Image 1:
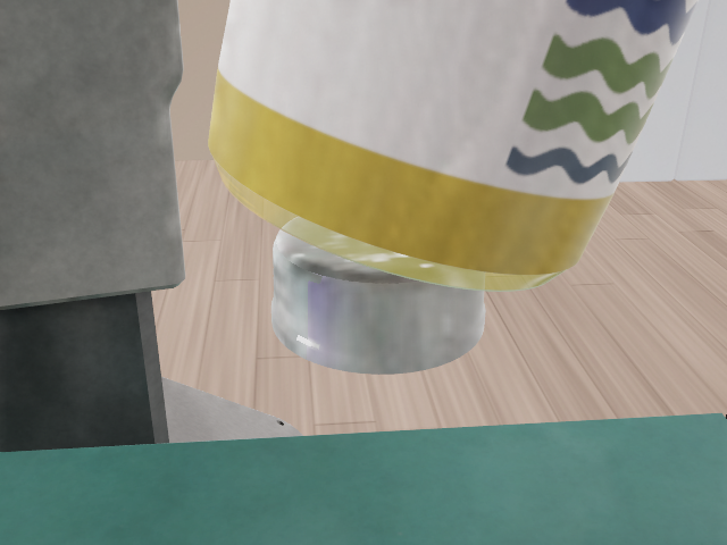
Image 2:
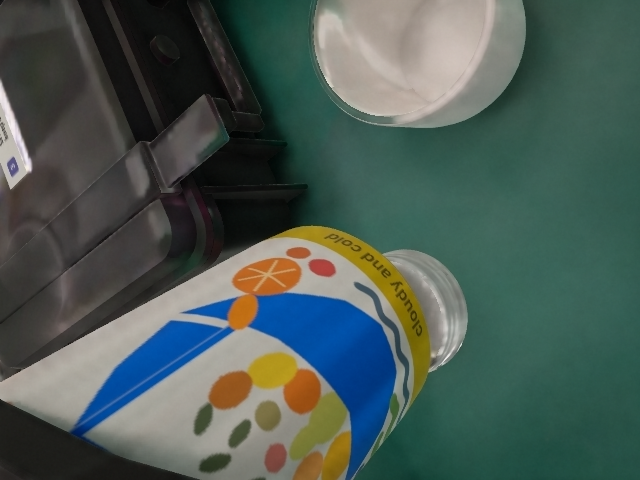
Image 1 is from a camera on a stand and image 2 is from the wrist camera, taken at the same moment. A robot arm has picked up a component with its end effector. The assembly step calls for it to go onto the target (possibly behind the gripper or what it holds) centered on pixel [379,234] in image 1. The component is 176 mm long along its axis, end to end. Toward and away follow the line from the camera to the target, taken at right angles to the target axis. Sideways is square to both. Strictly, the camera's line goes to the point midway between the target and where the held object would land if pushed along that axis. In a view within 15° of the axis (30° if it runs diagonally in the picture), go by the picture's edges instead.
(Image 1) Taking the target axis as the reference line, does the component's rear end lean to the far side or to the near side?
far side
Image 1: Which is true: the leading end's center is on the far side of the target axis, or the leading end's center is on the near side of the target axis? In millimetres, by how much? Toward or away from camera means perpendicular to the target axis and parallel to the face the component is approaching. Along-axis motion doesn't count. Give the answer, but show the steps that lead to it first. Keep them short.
Image 1: leading end at (391, 208), target at (379, 234)
Image 2: leading end at (340, 318), target at (383, 321)
Let g be the gap along the axis, d the offset away from image 1's camera, and s the offset to the right in image 1
s ≈ 1.9 mm
In image 1 it looks 4.5 mm out along the axis: 0.92 g + 0.38 d = 4.5
In image 2 it looks 11.7 mm out along the axis: 0.51 g - 0.6 d + 0.62 s = 11.7
Solving: g = 9.0 mm, d = -9.9 mm
=> near side, 9.9 mm
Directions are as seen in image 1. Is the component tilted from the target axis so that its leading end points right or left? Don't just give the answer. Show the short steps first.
Leading end at (391, 208)
20 mm back along its center line: (428, 92)
If it were straight, that would be at (395, 88)
The difference has a component of 33.6 px right
At about 6.37 px/mm, that's 33.6 / 6.37 = 5.3 mm
Its rear end leans asin(5.3 / 20) = 15° that way, so its leading end points left
=> left
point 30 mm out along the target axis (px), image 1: (383, 69)
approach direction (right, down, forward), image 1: [-0.01, 0.90, 0.43]
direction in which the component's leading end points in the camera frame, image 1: [-0.28, 0.89, 0.37]
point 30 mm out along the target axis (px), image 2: (331, 343)
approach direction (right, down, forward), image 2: [0.55, -0.09, 0.83]
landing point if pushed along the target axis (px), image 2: (355, 313)
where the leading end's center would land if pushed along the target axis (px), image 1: (389, 257)
